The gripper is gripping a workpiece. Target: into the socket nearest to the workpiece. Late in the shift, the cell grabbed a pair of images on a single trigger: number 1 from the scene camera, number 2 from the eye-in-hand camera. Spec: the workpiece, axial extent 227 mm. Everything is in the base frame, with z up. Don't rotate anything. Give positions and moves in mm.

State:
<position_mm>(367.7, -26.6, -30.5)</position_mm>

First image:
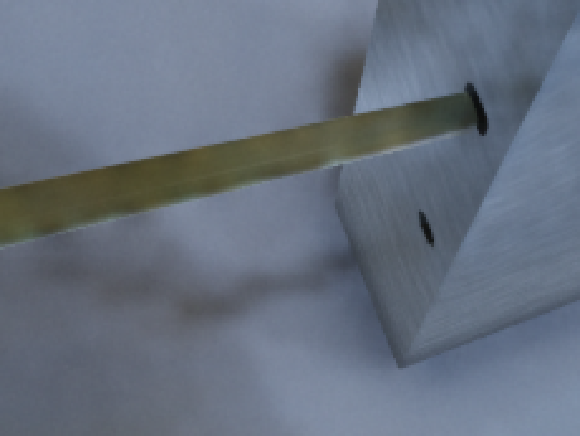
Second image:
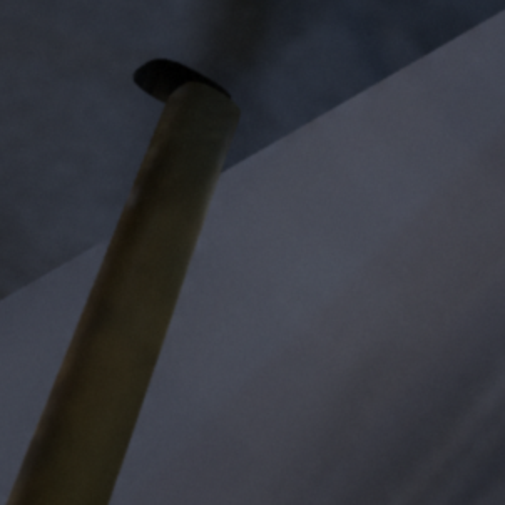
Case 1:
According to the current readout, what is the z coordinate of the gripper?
-30.5
